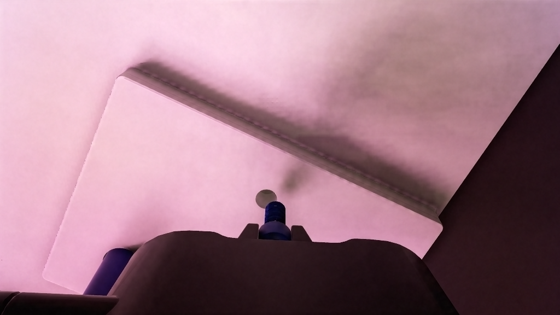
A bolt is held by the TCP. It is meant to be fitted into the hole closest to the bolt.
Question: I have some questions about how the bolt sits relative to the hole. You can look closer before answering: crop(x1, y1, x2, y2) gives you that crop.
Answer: crop(230, 160, 330, 260)
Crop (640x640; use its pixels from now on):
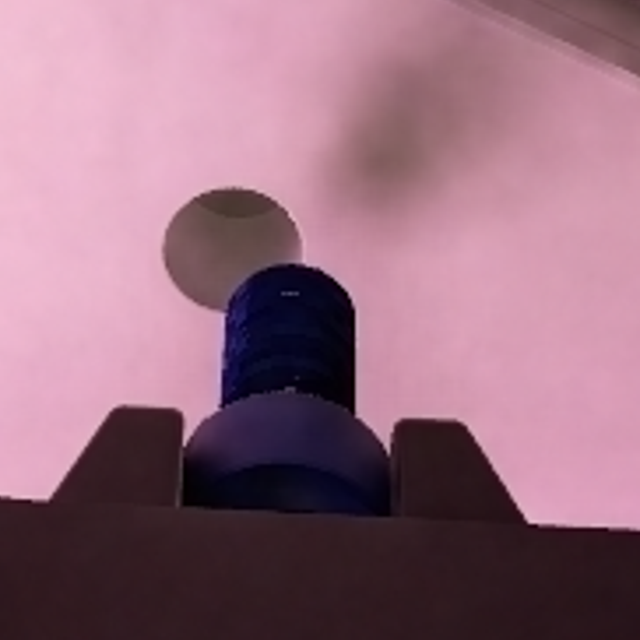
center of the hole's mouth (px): (233, 251)
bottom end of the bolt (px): (290, 316)
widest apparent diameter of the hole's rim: 136 px
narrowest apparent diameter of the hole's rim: 122 px
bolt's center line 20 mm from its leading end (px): (281, 480)
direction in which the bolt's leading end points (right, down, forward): [0.02, -0.38, 0.93]
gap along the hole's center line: 8.5 mm
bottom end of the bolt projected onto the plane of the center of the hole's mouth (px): (292, 255)
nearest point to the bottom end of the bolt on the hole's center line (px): (228, 312)
